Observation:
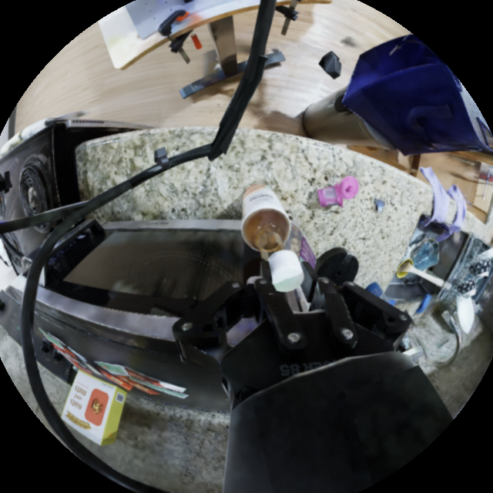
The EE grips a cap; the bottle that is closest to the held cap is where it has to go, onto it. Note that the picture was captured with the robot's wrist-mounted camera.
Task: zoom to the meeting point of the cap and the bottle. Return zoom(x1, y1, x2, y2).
zoom(230, 220, 330, 320)
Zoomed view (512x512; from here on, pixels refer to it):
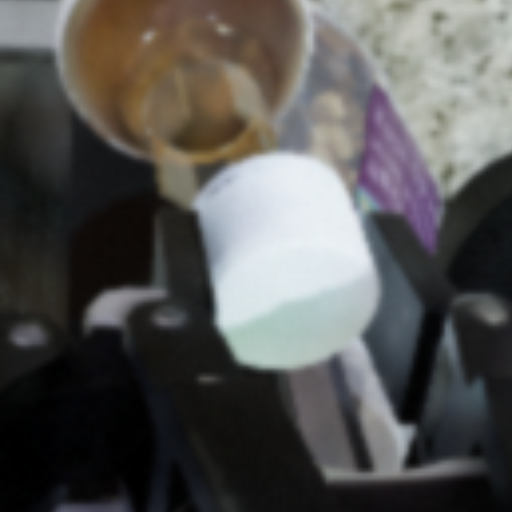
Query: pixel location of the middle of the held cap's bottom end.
[269, 220]
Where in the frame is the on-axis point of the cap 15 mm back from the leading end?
[279, 275]
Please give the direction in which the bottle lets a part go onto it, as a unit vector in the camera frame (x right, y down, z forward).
[-0.01, -0.49, 0.87]
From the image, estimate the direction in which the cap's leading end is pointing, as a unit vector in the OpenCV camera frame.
[0.04, -0.56, 0.83]
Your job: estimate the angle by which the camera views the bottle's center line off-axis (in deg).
32°
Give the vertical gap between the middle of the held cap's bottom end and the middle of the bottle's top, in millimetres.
16.2 mm
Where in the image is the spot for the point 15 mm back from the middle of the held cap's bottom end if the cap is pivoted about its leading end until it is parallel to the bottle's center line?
[284, 270]
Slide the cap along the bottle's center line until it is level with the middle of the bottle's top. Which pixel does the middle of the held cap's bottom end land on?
[255, 174]
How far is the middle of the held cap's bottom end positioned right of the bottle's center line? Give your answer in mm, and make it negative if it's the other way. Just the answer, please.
6.8
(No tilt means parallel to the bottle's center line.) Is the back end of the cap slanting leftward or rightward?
It slants leftward.
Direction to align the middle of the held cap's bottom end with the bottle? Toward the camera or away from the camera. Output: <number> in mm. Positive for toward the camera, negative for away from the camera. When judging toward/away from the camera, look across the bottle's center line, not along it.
4.7
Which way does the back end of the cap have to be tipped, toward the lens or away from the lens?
Toward the lens
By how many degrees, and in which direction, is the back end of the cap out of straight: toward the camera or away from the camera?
4°, away from the camera
